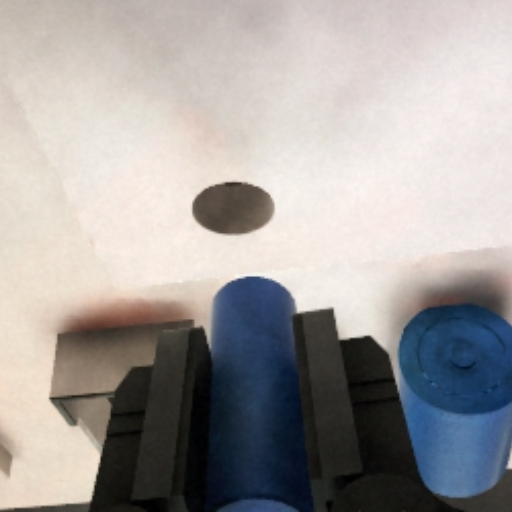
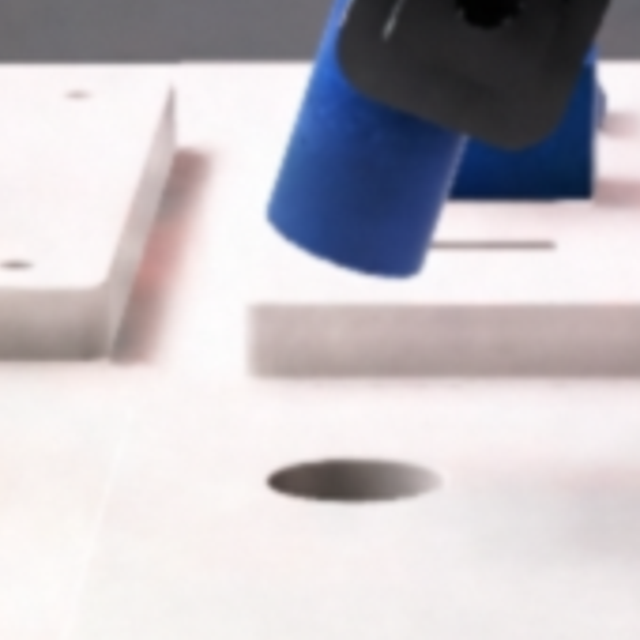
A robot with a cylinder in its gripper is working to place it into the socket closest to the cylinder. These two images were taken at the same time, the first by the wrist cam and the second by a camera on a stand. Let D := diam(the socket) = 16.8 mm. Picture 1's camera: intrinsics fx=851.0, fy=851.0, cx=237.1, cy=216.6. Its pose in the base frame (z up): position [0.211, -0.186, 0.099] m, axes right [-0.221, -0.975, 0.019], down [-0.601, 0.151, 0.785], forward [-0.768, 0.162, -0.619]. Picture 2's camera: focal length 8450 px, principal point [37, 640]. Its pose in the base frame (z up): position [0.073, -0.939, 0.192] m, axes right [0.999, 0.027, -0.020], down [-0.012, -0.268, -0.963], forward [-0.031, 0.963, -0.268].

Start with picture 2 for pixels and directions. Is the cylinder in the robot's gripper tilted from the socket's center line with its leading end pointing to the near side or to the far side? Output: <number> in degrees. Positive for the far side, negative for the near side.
+3
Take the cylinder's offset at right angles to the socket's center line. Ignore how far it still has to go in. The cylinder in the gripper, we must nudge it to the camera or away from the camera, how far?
Away from the camera, 3 mm.
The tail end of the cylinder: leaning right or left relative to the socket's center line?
right
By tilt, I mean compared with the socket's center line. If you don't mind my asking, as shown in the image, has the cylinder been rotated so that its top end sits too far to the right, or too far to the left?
Its top end sits 19° too far to the right.
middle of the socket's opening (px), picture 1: [233, 209]
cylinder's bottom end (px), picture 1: [254, 308]
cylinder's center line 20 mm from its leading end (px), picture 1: [255, 384]
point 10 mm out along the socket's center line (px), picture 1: [234, 249]
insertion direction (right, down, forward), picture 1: [-0.02, -0.78, 0.62]
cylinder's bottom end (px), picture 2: [341, 248]
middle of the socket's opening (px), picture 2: [357, 479]
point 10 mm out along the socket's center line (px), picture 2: [356, 377]
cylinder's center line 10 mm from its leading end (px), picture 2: [374, 150]
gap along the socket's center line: 23 mm
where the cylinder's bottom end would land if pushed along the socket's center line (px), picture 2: [343, 488]
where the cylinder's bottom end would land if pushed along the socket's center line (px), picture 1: [250, 211]
